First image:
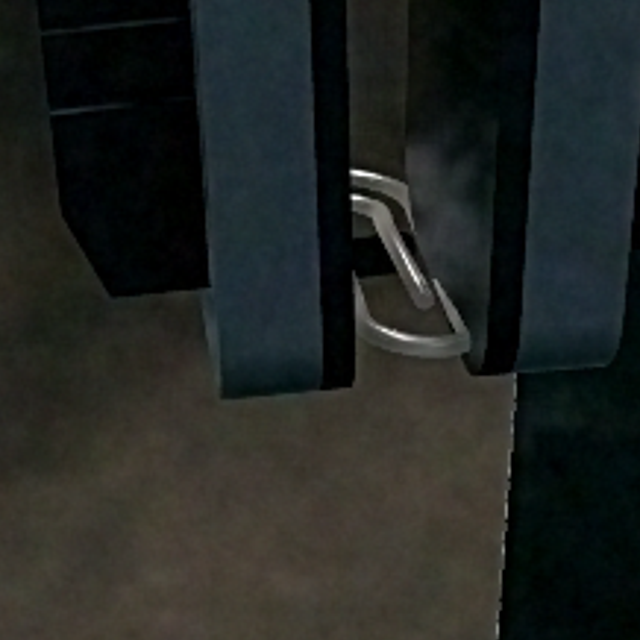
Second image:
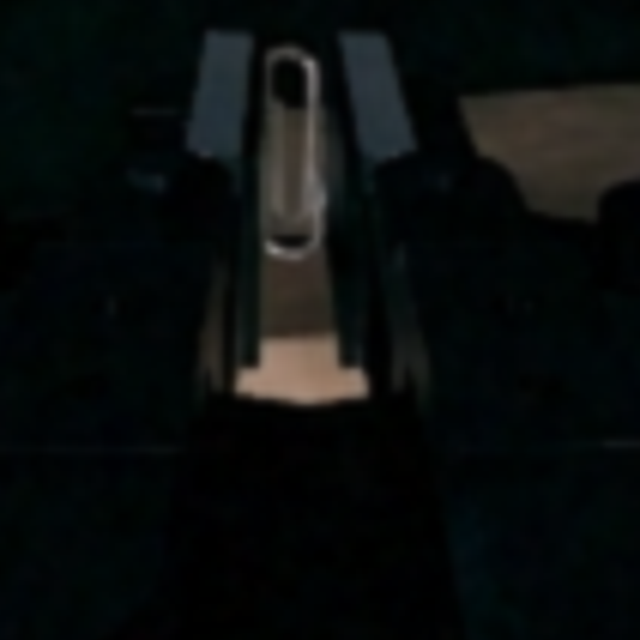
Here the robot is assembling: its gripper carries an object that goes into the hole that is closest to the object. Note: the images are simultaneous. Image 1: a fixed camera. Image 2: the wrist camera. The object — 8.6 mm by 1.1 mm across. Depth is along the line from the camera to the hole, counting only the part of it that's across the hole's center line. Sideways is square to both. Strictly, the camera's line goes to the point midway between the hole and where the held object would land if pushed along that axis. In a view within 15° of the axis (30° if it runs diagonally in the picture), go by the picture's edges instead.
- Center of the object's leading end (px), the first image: (342, 173)
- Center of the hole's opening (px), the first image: (328, 261)
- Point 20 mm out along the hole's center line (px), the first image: (410, 437)
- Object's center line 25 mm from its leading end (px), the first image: (399, 318)
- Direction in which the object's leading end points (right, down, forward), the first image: [0.01, -0.38, 0.92]
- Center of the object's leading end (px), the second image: (287, 256)
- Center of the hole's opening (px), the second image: (292, 240)
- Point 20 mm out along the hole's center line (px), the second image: (278, 93)
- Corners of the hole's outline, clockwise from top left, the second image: (252, 239), (332, 233), (332, 242), (252, 248)
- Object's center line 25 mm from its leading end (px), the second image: (294, 80)
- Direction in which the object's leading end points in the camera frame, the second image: [-0.04, 0.85, 0.52]
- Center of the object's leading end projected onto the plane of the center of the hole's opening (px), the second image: (288, 267)
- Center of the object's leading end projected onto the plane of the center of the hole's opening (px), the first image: (337, 162)
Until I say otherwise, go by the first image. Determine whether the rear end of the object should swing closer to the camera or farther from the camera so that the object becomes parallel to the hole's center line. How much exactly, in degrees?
Farther, 13 deg
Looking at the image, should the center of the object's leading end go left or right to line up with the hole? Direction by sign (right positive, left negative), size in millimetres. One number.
-3.3
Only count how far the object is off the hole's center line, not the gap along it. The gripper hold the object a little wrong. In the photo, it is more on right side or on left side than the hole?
Right side
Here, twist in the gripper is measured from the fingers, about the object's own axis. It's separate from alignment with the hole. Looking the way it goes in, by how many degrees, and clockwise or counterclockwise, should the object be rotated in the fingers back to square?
It should be rotated 11° counterclockwise back to square.
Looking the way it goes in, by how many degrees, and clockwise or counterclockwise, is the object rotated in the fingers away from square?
It's rotated 11° clockwise away from square.
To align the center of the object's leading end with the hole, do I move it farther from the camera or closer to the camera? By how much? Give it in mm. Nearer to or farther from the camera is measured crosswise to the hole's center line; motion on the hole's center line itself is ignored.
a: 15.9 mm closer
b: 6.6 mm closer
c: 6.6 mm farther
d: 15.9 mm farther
c
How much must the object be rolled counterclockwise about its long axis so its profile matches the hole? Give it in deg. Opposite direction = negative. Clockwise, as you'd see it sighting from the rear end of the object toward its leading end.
10
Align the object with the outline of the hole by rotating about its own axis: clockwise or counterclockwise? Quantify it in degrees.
Counterclockwise, 10 deg
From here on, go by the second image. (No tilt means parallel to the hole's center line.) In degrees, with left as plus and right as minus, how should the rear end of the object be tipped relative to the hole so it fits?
+6°
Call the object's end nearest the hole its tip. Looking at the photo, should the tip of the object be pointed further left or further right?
It should be pointed further right.
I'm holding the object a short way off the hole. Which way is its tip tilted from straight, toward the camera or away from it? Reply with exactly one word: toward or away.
away
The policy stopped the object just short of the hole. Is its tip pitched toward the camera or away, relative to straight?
Its tip is pitched away from the camera.
